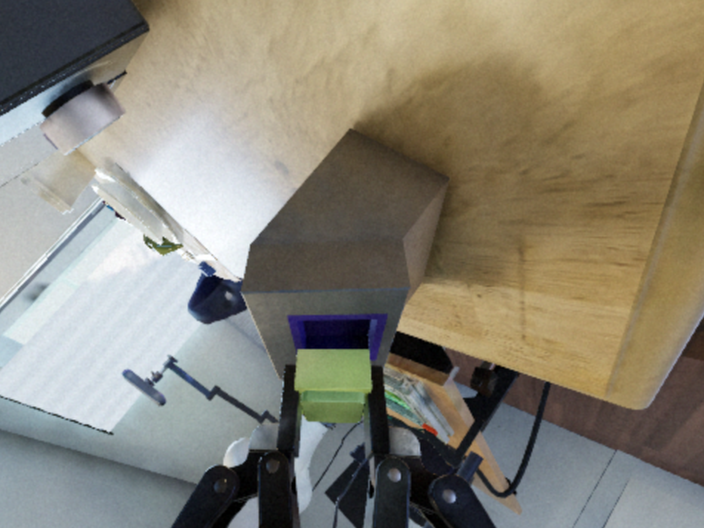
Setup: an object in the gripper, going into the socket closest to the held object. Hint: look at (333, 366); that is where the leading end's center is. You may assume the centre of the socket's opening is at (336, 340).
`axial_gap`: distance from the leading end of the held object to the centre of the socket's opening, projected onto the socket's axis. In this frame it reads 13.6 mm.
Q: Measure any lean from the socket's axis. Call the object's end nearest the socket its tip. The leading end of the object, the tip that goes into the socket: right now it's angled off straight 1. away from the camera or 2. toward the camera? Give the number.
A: 1

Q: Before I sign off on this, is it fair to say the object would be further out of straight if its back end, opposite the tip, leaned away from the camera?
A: No

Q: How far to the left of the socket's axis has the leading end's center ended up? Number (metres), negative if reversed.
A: 0.0019

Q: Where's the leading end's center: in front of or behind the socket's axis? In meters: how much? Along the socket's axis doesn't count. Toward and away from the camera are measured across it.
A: Behind, 0.0019 m
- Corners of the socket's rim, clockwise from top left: (296, 320), (377, 319), (369, 357), (304, 357)
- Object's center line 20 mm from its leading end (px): (332, 405)
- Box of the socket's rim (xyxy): [296, 319, 377, 357]
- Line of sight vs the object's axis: 60.7°
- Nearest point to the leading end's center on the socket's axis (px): (336, 364)
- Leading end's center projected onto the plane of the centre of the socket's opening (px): (333, 342)
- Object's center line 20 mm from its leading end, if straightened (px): (333, 405)
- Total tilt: 3.6°
